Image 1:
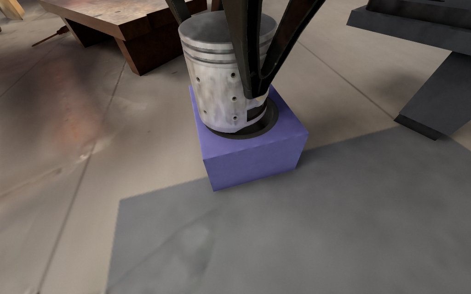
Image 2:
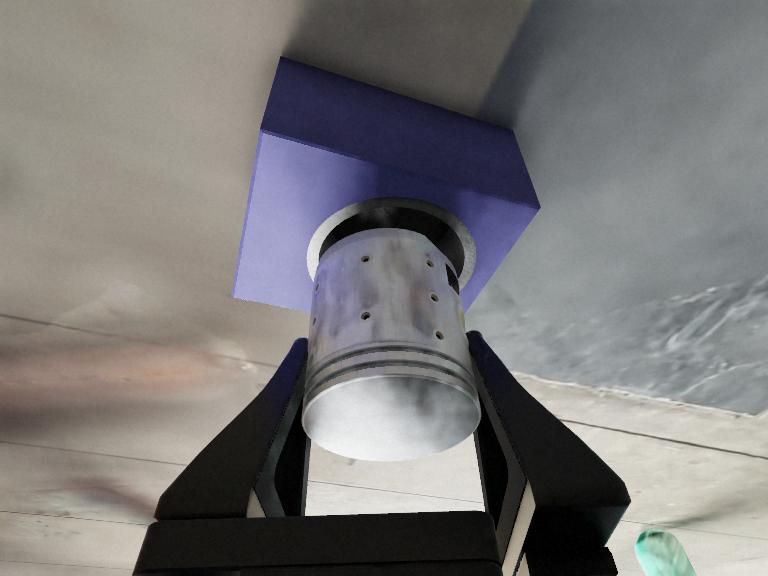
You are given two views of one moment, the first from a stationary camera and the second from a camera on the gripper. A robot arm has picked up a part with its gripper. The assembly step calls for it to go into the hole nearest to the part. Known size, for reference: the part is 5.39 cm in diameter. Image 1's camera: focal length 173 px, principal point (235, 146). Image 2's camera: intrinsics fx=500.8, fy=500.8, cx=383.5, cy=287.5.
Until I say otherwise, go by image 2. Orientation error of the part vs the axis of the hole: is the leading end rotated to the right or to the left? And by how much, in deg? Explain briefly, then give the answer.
Leading end at (385, 282)
50 mm back along its center line: (390, 398)
If it were straight, that would be at (388, 399)
The difference has a component of 2.0 px to the right
At about 3.2 px/mm, that's 2.0 / 3.2 = 0.6 mm
Its rear end leans asin(0.6 / 50) = 1° that way, so its leading end points to the left
Answer: left, 1°
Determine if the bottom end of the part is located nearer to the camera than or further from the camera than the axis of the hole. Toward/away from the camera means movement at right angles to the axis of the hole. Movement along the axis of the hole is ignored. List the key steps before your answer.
Image 2: leading end at (385, 282), hole at (391, 264)
Image 1: leading end at (232, 108), hole at (240, 111)
Let g be the gap along the axis, d the offset away from image 2's camera, and s the offset to the right in image 2
s ≈ -2.6 mm
In image 2 it looks 6.6 mm out along the axis: 0.71 g + 0.71 d + 0.01 s = 6.6
In image 1 it looks 2.2 mm out along the axis: 0.78 g - 0.37 d - 0.51 s = 2.2
Solving: g = 3.8 mm, d = 5.6 mm
Answer: further
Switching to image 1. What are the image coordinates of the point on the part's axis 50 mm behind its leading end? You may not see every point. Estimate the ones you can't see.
(228, 40)
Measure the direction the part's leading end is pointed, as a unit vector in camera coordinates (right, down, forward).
[0.03, 0.63, 0.78]
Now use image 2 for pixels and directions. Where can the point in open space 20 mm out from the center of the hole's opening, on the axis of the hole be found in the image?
(393, 304)
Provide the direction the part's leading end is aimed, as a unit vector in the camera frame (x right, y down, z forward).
[-0.03, -0.74, 0.68]
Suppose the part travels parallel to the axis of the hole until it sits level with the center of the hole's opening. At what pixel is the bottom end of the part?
(385, 275)
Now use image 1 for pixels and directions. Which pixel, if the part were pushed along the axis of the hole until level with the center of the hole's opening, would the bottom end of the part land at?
(232, 112)
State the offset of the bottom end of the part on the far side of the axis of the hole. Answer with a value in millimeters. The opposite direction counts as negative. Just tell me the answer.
-1.0
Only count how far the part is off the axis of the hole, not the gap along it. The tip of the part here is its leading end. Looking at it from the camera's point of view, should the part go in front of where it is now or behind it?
behind
